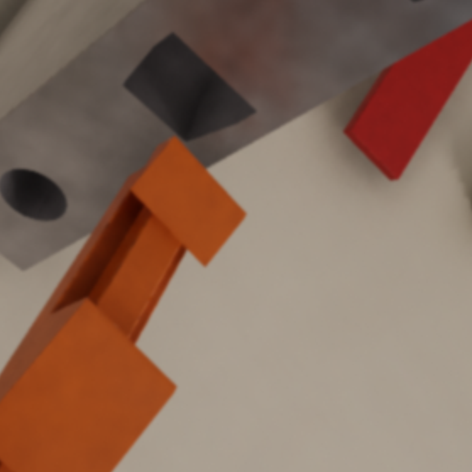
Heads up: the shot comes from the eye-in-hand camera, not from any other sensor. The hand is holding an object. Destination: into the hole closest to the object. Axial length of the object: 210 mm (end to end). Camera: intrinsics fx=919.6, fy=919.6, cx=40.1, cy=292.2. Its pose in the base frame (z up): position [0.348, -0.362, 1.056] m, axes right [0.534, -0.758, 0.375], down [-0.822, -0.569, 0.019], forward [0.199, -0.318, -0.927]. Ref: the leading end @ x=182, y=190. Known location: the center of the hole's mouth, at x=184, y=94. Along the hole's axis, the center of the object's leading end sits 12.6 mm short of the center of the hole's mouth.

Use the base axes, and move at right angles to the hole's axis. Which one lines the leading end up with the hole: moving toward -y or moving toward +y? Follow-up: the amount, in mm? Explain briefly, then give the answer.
Move to the right ≈ -6.4 mm, along [0.18, -0.88, 0.43]
Move further from the camera ≈ -10.7 mm, along [-0.33, -0.47, -0.82]
y: -6.4 × -0.88 + -10.7 × -0.47 = 10.7 mm
Answer: +y, 10.7 mm

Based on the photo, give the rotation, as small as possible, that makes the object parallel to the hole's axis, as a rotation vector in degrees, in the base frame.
[3, 0, 7]

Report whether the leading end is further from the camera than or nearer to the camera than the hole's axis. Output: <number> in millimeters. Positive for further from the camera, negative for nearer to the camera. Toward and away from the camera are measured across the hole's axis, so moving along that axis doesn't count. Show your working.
Leading end at x=182, y=190, hole at x=184, y=94
Gap along the axis ≈ 12.6 mm
Pushed straight in, it lands at x=200, y=144
Its miss has a component of 41.5 px further from the camera
Scale that way ≈ 3.89 px/mm
Offset = 41.5 / 3.89 = 10.7 mm
Answer: 10.7

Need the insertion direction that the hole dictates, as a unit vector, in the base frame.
[0.93, 0.00, -0.38]

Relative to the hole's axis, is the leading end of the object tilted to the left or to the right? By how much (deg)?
Right, 7 degrees

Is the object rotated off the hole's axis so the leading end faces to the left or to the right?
Right

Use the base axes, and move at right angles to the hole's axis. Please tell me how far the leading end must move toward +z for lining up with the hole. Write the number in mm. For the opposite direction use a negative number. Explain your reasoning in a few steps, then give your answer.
Move to the right ≈ -6.4 mm, along [0.18, -0.88, 0.43]
Move further from the camera ≈ -10.7 mm, along [-0.33, -0.47, -0.82]
z: -6.4 × 0.43 + -10.7 × -0.82 = 6.0 mm
Answer: 6.0

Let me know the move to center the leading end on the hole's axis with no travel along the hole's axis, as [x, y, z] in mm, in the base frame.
[2.4, 10.6, 6.0]

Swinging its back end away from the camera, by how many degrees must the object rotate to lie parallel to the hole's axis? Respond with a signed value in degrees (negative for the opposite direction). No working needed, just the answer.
4

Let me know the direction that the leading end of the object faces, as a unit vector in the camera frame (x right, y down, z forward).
[0.45, -0.68, 0.58]

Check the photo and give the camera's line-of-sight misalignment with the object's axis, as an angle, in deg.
45 degrees

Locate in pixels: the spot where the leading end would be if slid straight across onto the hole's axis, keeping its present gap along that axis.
x=164, y=140
